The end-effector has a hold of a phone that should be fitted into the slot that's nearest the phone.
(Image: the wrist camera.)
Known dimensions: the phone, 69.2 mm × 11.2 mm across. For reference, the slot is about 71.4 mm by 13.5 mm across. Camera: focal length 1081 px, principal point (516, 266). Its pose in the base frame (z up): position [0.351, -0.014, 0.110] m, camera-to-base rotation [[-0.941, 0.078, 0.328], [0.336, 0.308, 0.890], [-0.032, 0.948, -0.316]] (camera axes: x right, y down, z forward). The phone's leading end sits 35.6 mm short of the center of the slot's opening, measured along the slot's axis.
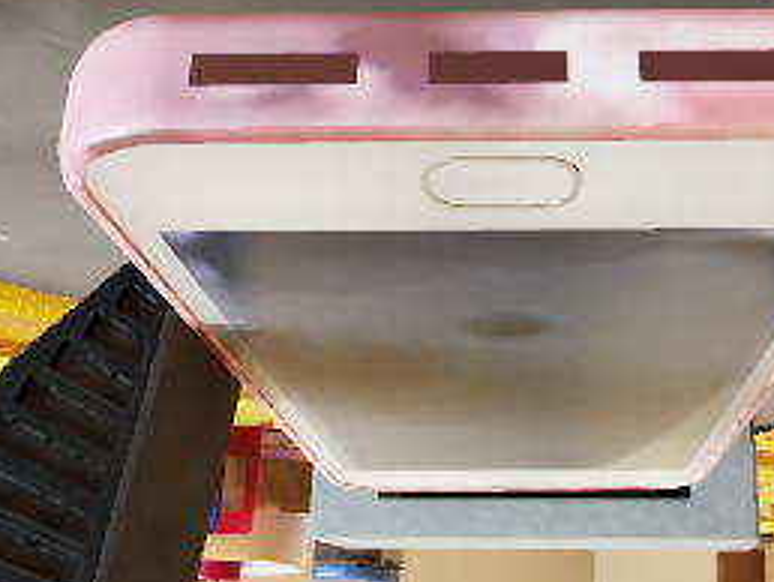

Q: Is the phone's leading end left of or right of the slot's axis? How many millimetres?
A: 1 mm right

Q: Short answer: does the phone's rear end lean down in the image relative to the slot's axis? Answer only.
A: No

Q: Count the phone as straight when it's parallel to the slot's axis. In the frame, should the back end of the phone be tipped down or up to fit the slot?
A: down

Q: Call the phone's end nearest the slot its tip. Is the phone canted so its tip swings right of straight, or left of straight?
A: Left

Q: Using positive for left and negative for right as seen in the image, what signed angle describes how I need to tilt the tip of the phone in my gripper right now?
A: -7°

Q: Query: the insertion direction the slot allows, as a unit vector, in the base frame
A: [0.22, 0.98, 0.00]

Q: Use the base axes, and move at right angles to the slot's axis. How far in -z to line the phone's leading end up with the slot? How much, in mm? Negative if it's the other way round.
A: 4

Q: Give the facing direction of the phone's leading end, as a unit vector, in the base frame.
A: [0.32, 0.94, 0.06]

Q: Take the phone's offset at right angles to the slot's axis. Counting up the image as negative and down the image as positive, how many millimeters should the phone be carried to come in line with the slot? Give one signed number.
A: -4 mm

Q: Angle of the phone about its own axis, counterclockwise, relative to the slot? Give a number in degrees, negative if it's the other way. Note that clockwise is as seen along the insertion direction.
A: 1

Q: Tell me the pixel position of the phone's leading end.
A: (516, 463)

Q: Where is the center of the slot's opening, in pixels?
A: (532, 468)

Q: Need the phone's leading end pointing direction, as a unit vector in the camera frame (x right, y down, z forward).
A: [0.01, 0.37, 0.93]

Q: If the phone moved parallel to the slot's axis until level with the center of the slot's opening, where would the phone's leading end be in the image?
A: (536, 487)

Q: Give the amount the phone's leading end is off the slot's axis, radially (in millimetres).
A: 4
